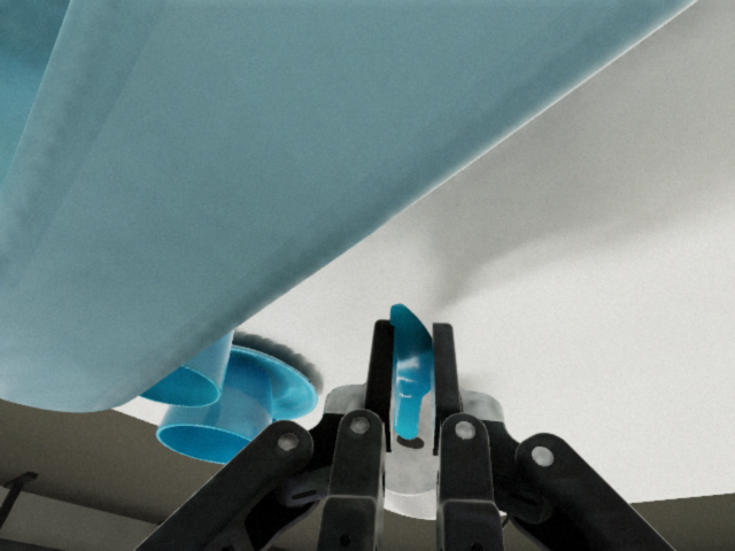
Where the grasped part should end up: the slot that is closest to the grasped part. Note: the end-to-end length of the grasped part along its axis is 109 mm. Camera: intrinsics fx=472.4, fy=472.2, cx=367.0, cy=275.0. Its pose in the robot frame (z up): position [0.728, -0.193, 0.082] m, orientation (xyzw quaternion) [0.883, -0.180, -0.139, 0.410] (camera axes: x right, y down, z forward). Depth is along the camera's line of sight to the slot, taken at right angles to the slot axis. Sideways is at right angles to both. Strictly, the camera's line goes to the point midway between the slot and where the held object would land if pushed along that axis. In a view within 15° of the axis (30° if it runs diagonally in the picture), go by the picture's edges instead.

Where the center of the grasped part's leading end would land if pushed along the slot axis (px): [410, 447]
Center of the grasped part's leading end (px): [405, 436]

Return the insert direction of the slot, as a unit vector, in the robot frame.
[-0.21, -0.98, 0.00]

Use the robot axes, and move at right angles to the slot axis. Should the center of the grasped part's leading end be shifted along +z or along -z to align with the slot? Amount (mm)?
-z, 3 mm
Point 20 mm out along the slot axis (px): [403, 426]

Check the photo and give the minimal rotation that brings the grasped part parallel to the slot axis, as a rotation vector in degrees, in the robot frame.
[0, 0, 11]
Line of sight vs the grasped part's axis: 20 degrees
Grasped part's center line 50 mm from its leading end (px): [408, 391]
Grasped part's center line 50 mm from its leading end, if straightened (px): [384, 390]

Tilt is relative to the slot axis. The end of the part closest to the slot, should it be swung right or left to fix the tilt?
It should be swung right.
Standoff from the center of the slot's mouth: 15 mm

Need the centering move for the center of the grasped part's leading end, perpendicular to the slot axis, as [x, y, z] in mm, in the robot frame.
[-0.3, 0.1, -3.2]
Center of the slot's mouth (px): [410, 441]

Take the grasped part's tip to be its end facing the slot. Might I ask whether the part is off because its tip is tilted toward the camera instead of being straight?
No

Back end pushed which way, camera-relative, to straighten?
Away from the camera.
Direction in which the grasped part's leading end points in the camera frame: [0.04, 0.63, 0.78]

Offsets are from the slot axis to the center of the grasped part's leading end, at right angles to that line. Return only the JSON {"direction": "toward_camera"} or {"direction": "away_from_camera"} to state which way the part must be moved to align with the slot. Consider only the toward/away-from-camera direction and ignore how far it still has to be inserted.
{"direction": "away_from_camera"}

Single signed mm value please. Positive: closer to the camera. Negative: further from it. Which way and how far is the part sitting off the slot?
3
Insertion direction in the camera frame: [0.23, 0.63, 0.74]
